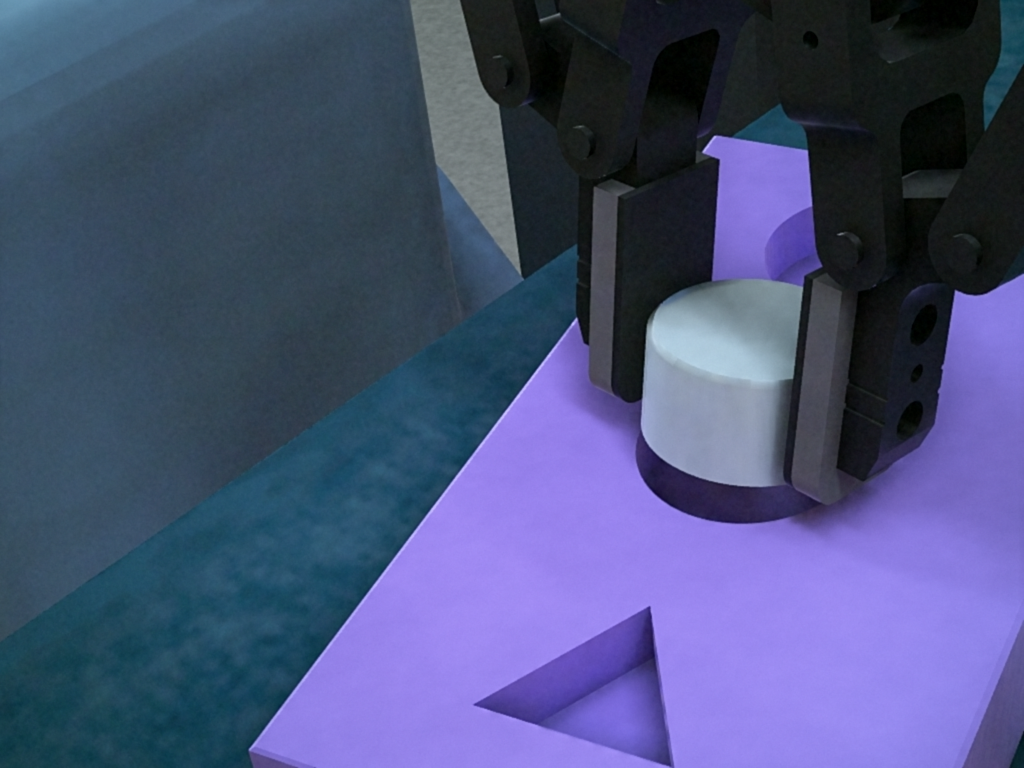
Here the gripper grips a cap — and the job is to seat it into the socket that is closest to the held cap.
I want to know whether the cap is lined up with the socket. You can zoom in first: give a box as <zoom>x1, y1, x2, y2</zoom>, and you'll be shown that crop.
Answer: <zoom>610, 290, 1000, 680</zoom>
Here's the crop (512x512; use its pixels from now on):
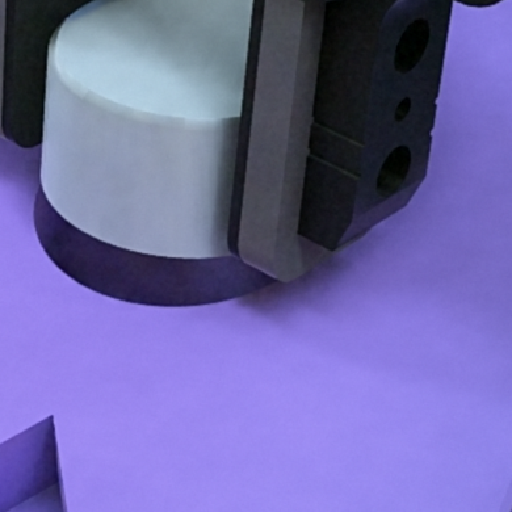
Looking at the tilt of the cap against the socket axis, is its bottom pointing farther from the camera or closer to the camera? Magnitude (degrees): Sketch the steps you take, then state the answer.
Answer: Bottom at [179, 179]
10 mm back along its center line: [185, 109]
If it were straight, that would be at [175, 115]
The difference has a component of 7.3 px farther from the camera
At about 5.2 px/mm, that's 7.3 / 5.2 = 1.4 mm
Its upper end leans asin(1.4 / 10) = 8° that way, so its bottom points closer to the camera
=> closer, 8°
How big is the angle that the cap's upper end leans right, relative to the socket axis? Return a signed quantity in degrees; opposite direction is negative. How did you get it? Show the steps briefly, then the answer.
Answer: Bottom at [179, 179]
10 mm back along its center line: [185, 109]
If it were straight, that would be at [175, 115]
The difference has a component of 10.1 px right
At about 8.43 px/mm, that's 10.1 / 8.43 = 1.2 mm
Its upper end leans asin(1.2 / 10) = 7° that way, so its bottom points left
=> 7
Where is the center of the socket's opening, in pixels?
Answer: [180, 203]
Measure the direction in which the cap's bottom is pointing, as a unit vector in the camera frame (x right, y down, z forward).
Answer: [-0.02, 0.86, 0.51]
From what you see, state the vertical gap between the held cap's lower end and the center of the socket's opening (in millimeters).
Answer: 3.8 mm
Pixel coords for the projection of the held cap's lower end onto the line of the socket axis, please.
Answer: [179, 180]
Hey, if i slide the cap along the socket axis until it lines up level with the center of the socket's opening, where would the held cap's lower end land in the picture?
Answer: [180, 203]
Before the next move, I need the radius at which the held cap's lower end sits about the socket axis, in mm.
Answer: 0.1 mm
